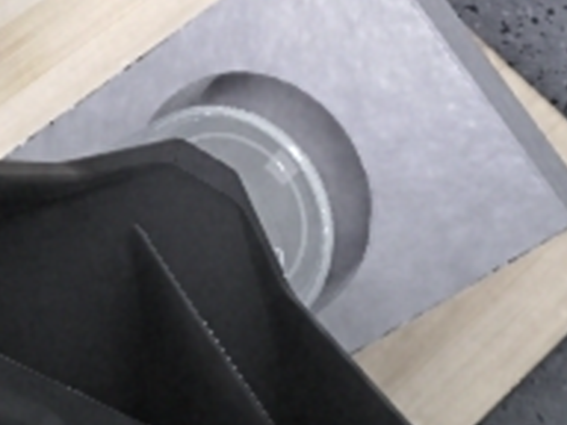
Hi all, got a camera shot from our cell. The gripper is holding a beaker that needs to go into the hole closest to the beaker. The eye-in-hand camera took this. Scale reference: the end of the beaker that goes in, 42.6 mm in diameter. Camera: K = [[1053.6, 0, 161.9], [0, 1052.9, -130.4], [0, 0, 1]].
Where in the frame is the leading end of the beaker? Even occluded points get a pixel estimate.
(228, 215)
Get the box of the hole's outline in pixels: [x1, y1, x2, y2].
[130, 72, 370, 326]
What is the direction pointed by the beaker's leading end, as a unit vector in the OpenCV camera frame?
[0.44, -0.01, 0.90]
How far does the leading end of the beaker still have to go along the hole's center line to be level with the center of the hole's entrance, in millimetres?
3.4 mm
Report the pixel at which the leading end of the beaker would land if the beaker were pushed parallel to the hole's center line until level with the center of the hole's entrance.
(233, 210)
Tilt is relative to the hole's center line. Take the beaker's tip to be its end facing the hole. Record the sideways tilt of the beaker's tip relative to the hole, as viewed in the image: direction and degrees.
Right, 4.3°
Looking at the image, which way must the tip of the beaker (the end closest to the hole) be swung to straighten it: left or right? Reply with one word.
left
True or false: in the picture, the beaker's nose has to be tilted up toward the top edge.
False
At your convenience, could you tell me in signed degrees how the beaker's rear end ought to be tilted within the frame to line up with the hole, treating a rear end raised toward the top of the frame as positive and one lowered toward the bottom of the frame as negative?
+3.4°
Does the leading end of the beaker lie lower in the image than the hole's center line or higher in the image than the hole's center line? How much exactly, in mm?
2.5 mm lower
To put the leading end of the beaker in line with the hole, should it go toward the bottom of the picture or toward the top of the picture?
up
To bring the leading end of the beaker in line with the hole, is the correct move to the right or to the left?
right
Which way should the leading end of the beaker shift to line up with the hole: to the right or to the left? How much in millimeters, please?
2.4 mm right
